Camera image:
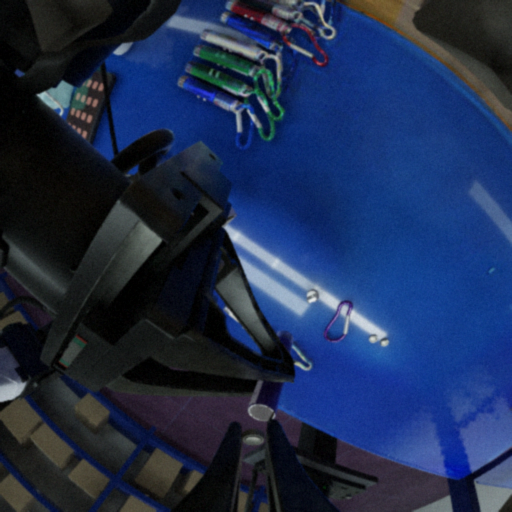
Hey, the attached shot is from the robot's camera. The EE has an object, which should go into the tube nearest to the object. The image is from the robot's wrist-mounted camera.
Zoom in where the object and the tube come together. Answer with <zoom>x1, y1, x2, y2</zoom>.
<zoom>200, 380, 300, 480</zoom>
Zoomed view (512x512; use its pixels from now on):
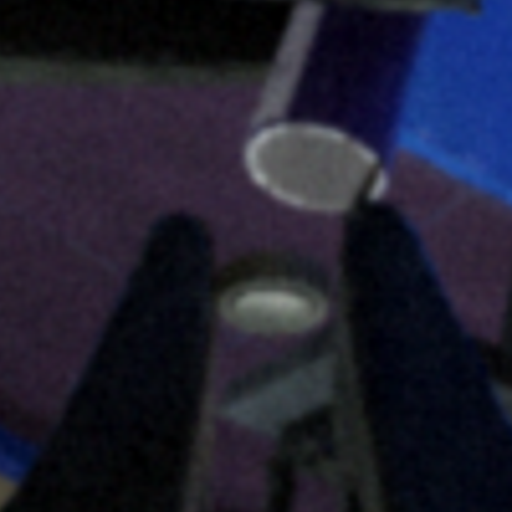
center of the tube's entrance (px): [315, 168]
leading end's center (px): [273, 278]
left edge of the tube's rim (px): [254, 150]
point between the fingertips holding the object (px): [276, 255]
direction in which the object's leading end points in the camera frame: [0.01, -0.27, 0.96]
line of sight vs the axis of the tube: 54 degrees
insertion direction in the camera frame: [0.26, -0.29, 0.92]

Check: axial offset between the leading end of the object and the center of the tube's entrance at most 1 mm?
no
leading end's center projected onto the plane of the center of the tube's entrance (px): [315, 158]

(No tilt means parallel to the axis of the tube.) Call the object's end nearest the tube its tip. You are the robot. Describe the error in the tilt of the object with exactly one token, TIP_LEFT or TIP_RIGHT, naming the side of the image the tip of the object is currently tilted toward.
TIP_LEFT

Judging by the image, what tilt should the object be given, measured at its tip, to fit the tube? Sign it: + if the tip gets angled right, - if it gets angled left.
14°

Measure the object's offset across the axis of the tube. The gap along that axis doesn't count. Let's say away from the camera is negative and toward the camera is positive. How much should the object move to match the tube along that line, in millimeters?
-1 mm
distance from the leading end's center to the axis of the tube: 2 mm
